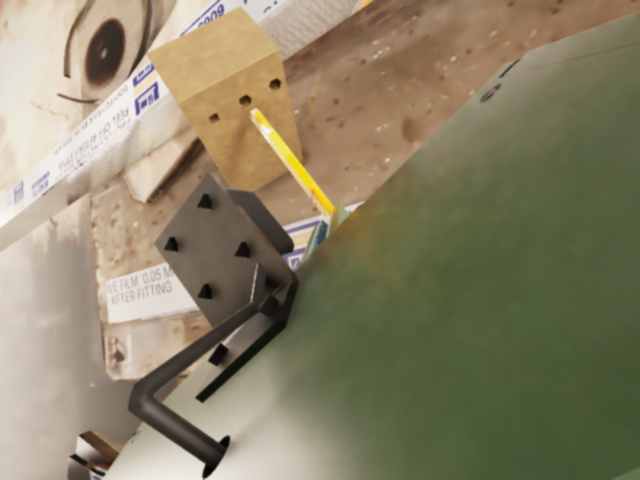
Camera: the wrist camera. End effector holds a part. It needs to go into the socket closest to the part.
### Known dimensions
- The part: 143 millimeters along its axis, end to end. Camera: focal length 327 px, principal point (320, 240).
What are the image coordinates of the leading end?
(254, 113)
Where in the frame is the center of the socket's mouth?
(245, 101)
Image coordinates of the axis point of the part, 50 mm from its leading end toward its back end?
(293, 164)
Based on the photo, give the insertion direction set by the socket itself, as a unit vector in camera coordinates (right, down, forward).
[-0.54, -0.76, 0.36]
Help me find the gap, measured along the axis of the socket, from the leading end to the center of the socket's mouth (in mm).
8.7 mm
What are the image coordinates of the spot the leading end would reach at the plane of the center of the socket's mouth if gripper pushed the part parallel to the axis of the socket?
(248, 105)
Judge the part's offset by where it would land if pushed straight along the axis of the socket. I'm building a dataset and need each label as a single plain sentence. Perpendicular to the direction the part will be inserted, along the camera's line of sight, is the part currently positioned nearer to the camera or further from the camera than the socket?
It is positioned further from the camera.
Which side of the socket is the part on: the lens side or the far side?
the far side
